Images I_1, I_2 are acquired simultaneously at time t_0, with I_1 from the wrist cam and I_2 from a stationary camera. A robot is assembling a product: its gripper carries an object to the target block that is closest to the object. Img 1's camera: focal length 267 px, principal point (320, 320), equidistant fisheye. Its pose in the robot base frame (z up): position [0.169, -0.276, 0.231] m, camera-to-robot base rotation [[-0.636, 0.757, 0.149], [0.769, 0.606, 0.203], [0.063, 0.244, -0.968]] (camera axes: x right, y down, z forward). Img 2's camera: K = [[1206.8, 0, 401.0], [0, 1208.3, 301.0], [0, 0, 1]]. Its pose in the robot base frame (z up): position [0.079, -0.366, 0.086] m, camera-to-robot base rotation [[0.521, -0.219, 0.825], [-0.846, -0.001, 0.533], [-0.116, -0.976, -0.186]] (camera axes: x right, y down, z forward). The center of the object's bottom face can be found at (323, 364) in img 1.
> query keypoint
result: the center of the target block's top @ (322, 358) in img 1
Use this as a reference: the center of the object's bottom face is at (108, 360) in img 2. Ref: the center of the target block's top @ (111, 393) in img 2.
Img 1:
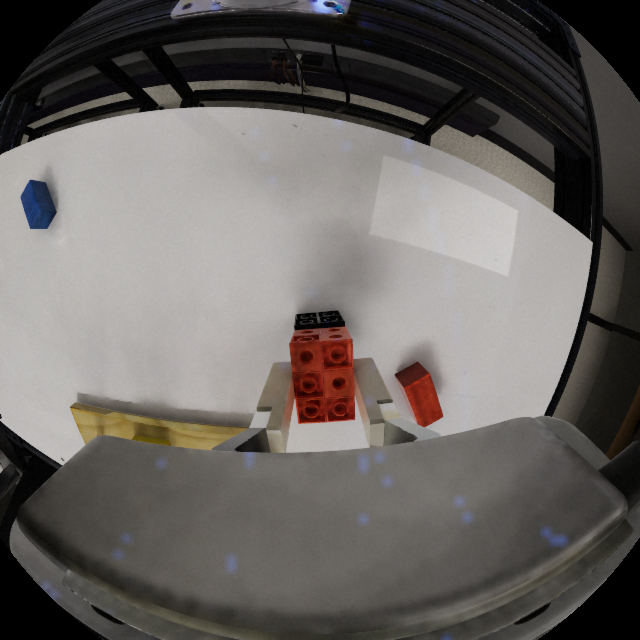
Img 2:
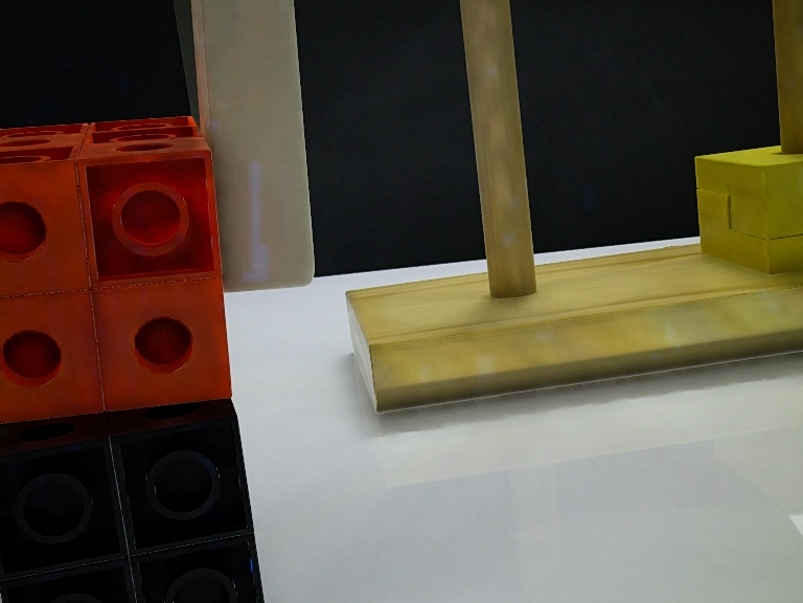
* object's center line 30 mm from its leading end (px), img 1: (323, 379)
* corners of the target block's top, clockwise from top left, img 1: (293, 325), (345, 320), (348, 387), (301, 392)
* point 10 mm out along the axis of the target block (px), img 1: (323, 363)
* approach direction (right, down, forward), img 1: [-0.06, -0.24, 0.97]
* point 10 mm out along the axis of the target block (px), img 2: (101, 336)
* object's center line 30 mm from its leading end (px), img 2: (88, 188)
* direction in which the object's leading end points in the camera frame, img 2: [0.05, 0.97, 0.25]
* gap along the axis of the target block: 5.1 mm
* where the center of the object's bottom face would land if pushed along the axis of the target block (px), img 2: (113, 388)
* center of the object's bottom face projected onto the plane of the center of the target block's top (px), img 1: (322, 361)

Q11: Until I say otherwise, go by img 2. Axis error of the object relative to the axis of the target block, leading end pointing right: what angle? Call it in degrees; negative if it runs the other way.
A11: -3

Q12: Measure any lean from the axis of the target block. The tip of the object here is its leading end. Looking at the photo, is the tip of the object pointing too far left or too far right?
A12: It's pointing too far left.

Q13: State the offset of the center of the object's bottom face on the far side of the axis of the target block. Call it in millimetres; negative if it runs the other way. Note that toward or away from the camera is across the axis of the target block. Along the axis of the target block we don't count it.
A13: 3.2

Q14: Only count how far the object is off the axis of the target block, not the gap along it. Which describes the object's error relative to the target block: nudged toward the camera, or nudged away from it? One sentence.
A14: It's nudged away from the camera.

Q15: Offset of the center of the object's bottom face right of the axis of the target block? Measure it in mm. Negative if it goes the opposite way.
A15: 0.5

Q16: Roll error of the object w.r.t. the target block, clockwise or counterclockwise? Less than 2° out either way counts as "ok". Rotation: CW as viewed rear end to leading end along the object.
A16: ok

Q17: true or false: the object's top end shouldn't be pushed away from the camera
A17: false

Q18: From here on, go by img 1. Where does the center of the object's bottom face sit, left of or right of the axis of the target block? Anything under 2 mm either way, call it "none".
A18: none
